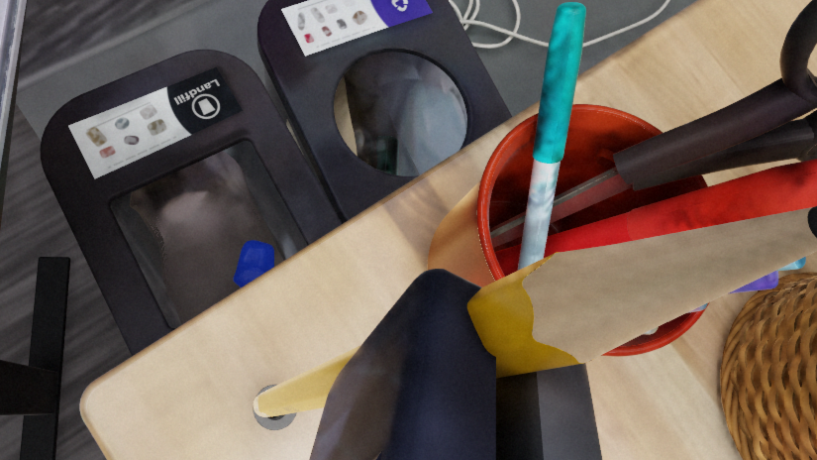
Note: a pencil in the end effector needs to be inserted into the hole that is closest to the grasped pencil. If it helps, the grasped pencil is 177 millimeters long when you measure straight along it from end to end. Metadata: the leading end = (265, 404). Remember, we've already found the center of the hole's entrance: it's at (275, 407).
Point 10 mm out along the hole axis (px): (276, 407)

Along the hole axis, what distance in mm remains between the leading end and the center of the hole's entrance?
Can't tell exactly when looking along the axis: roughly 13 to 37 mm. A look from the side would help.
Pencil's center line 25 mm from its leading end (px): (277, 400)
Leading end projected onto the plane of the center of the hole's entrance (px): (262, 404)

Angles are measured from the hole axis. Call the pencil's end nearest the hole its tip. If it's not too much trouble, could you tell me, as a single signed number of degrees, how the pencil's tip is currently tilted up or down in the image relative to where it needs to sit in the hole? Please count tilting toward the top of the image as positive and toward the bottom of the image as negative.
-2.7°

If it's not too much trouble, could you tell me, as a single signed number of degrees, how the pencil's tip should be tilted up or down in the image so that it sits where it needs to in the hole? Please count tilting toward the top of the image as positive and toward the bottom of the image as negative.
+2.7°

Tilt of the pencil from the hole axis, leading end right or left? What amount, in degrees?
6.4° left

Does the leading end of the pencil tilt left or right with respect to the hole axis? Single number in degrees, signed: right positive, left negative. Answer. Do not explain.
-6.4

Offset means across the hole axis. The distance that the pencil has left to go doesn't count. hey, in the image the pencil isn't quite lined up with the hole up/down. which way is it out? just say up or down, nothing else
up
